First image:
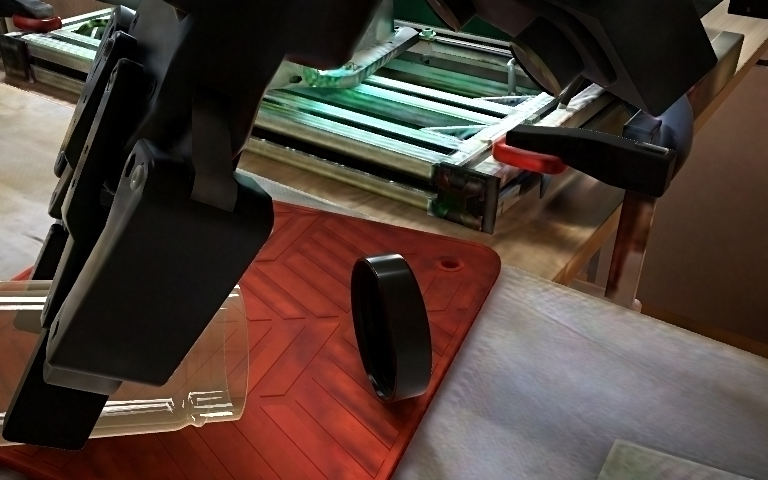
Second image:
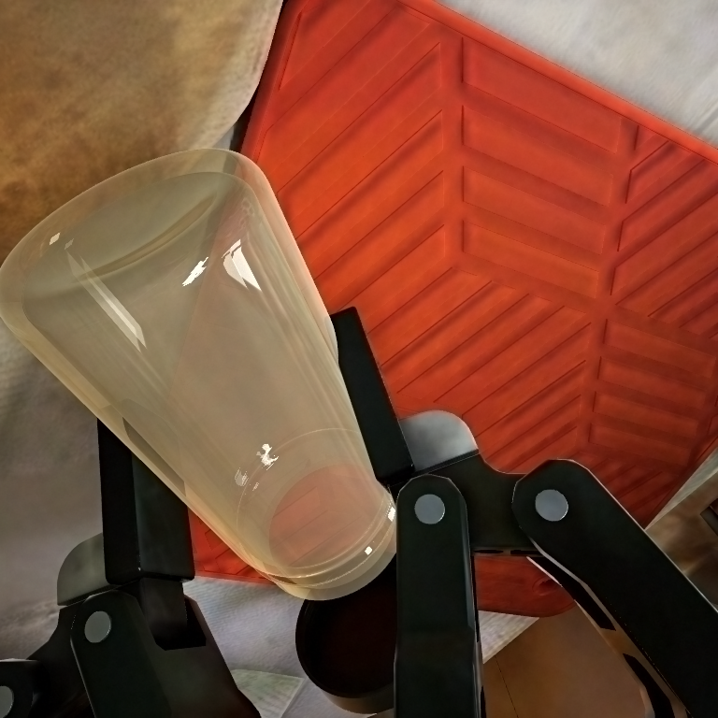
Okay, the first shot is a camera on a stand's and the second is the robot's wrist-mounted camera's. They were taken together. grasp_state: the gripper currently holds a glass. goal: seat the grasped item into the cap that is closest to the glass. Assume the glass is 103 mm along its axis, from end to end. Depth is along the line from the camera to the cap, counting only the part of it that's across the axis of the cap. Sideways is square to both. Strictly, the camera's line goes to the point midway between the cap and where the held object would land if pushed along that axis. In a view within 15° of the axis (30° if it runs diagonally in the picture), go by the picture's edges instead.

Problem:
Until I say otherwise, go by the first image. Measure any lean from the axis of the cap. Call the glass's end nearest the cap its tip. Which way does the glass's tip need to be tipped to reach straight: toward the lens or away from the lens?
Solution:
Toward the lens, by 6°.

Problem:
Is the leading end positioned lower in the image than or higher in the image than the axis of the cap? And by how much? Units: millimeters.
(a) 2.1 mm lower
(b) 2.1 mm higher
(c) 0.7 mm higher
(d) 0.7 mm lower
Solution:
b

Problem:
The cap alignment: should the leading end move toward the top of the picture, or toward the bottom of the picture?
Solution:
Down

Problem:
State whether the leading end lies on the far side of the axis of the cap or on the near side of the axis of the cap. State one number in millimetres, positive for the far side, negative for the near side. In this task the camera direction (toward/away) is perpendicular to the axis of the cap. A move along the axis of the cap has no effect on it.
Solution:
+5.8

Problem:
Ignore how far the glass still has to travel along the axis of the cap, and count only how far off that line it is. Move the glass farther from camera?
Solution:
No
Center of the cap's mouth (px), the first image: [371, 329]
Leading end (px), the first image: [235, 350]
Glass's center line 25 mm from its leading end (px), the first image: [155, 354]
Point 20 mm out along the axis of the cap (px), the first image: [314, 341]
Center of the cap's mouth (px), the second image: [364, 616]
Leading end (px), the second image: [331, 521]
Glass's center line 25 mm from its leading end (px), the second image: [299, 474]
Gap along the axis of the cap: 45.2 mm
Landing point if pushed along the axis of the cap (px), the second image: [379, 605]
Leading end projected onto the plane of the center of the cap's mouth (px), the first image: [366, 324]

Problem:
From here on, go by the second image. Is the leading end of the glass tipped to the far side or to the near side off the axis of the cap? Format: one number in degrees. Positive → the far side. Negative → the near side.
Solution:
+9

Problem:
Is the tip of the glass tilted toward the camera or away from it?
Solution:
away

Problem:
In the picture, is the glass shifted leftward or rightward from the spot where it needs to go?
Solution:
It's shifted rightward.

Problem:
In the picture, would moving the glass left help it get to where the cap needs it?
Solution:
Yes
